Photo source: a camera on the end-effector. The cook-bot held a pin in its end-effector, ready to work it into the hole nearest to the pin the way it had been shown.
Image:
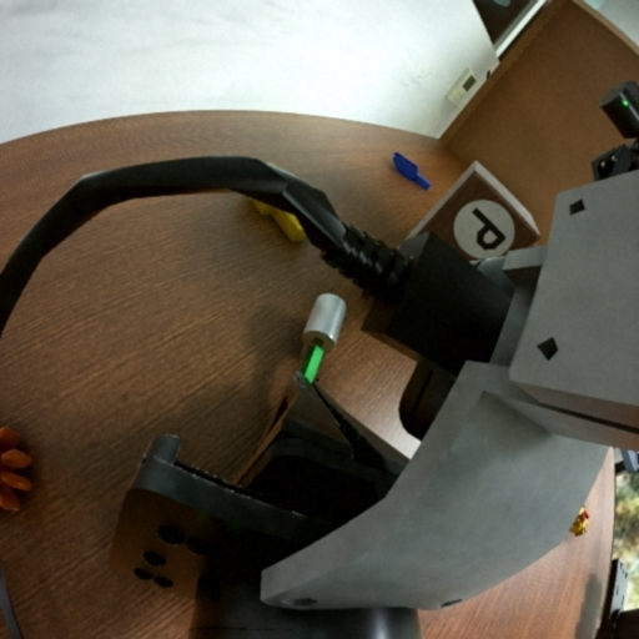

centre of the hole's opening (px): (318, 342)
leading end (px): (317, 346)
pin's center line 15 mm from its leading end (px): (308, 369)
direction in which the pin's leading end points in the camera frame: [0.29, -0.74, 0.61]
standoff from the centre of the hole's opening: 0 mm
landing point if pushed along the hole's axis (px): (317, 346)
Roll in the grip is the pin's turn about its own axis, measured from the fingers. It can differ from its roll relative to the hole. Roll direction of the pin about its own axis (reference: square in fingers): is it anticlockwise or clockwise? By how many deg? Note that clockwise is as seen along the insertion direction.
Unclear from this view: somewhere between 27° clockwise and 14° anticlockwise. A closer look or another angle would help.
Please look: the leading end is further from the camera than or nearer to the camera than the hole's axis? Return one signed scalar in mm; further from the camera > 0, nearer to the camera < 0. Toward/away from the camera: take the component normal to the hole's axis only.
3
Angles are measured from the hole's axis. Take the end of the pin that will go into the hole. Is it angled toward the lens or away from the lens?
Toward the lens
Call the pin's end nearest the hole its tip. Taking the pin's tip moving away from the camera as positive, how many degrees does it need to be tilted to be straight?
5°
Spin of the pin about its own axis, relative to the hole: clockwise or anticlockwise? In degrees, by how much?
Unclear from this view: somewhere between 25° clockwise and 16° anticlockwise. I'd look again from closer, or from another side.
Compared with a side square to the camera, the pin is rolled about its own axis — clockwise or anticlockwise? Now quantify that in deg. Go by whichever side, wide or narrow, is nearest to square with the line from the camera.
Unclear from this view: probably between 50° clockwise and 9° clockwise. I'd look again from closer, or from another side.
